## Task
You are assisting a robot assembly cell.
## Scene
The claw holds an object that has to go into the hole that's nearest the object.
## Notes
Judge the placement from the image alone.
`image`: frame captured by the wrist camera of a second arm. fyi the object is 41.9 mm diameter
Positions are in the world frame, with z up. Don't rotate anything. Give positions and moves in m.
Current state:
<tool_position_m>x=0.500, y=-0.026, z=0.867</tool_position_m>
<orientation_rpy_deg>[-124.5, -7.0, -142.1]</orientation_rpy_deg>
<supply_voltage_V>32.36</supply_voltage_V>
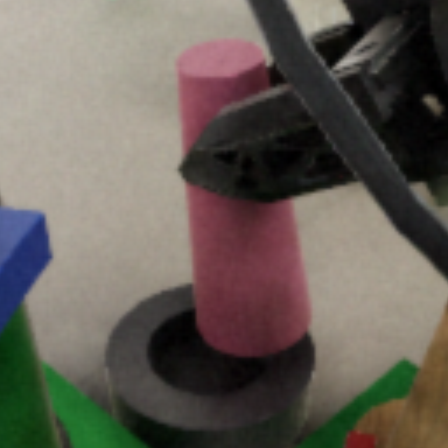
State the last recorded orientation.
[-124.5, -7.0, -142.1]
